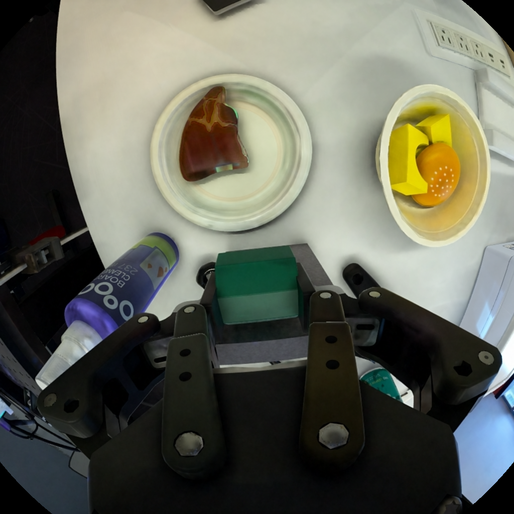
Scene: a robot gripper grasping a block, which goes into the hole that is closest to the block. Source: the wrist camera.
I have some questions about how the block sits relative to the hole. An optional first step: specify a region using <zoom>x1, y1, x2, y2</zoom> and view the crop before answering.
<zoom>140, 220, 350, 430</zoom>
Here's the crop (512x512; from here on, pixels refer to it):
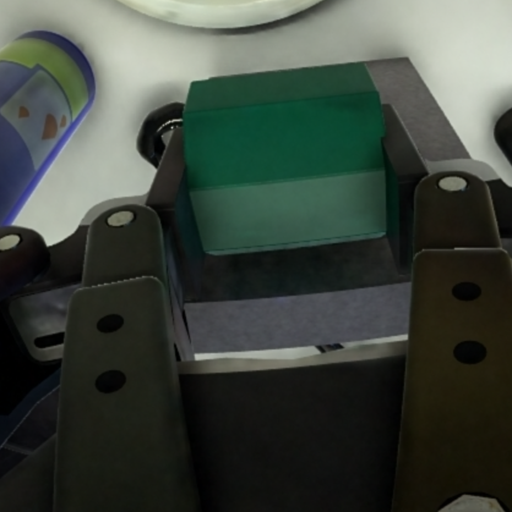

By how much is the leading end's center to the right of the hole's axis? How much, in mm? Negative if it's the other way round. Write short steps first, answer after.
Leading end at (295, 226), hole at (343, 196)
Gap along the axis ≈ 4.4 mm
Pushed straight in, it lands at (297, 240)
Its miss has a component of 49.9 px to the left
Scale that way ≈ 3.82 px/mm
Offset = 49.9 / 3.82 = 13.1 mm
=> -13.1

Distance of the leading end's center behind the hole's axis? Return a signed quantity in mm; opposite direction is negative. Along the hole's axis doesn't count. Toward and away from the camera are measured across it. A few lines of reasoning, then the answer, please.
Leading end at (295, 226), hole at (343, 196)
Gap along the axis ≈ 4.4 mm
Pushed straight in, it lands at (297, 240)
Its miss has a component of 38.9 px toward the viewer
Scale that way ≈ 2.32 px/mm
Offset = 38.9 / 2.32 = 16.8 mm
=> -16.8

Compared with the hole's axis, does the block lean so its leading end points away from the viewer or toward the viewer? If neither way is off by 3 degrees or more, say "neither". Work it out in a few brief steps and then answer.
Leading end at (295, 226)
30 mm back along its center line: (282, 119)
If it were straight, that would be at (282, 119)
The difference has a component of 0.7 px toward the viewer
At about 2.12 px/mm, that's 0.7 / 2.12 = 0.3 mm
Its tail end leans asin(0.3 / 30) = 1° that way, so its leading end points away from the viewer
=> neither

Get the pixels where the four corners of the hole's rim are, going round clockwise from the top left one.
(269, 166), (401, 152), (433, 231), (270, 251)

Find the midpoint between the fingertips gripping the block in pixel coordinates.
(289, 153)

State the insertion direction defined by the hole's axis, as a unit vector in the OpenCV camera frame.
[0.10, 0.91, 0.41]

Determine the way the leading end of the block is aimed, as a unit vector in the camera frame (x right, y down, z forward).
[0.10, 0.90, 0.42]
